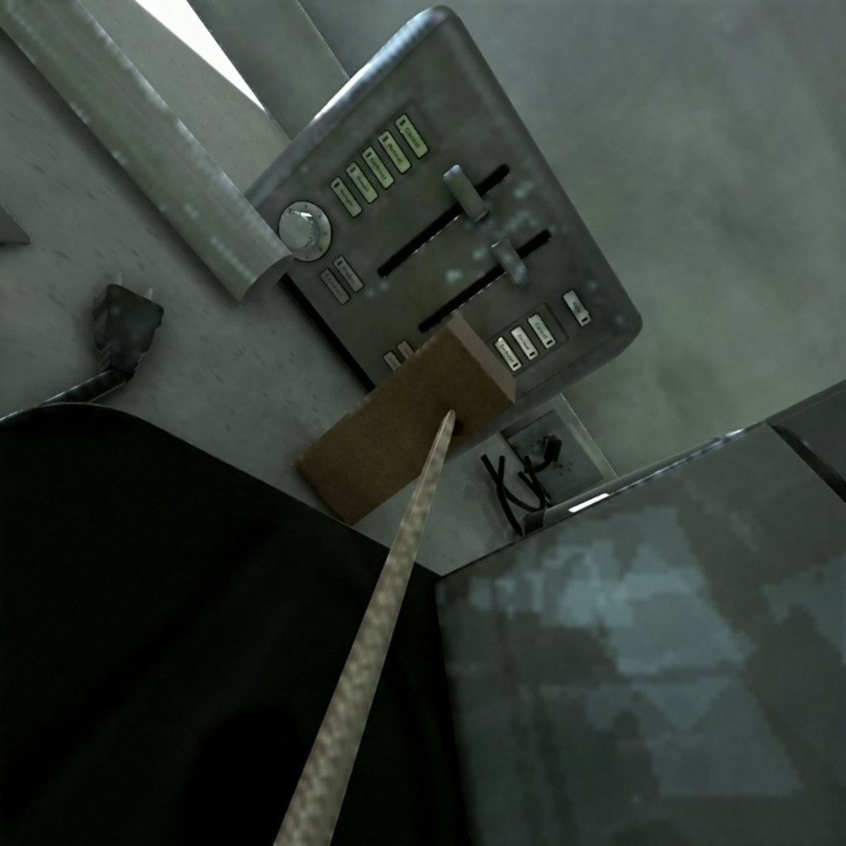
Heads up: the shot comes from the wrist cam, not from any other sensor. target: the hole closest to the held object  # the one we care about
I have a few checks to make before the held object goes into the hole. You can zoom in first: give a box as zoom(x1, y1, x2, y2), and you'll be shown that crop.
zoom(400, 360, 500, 460)
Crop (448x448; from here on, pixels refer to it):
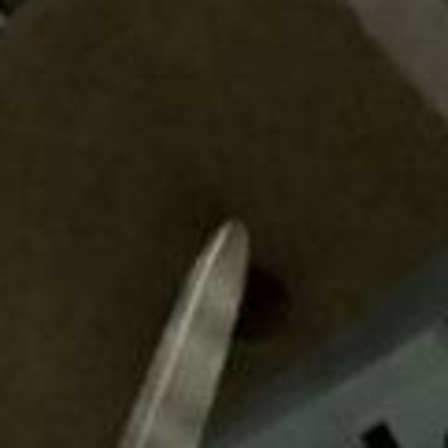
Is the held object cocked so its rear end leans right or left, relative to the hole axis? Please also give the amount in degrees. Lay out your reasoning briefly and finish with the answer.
Leading end at [234, 230]
30 mm back along its center line: [196, 340]
If it were straight, that would be at [187, 336]
The difference has a component of 9.0 px right
At about 11.25 px/mm, that's 9.0 / 11.25 = 0.8 mm
Its rear end leans asin(0.8 / 30) = 2° that way, so its leading end points left
=> 2 deg right
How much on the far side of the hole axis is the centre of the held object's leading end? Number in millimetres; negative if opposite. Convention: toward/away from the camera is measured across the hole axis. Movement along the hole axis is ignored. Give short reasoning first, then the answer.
Leading end at [234, 230], hole at [250, 304]
Gap along the axis ≈ 1.3 mm
Pushed straight in, it lands at [236, 226]
Its miss has a component of 67.0 px to the near side
Scale that way ≈ 8.97 px/mm
Offset = 67.0 / 8.97 = 7.5 mm
=> -7.5
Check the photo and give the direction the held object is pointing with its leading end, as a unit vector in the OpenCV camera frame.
[0.17, -0.35, 0.92]
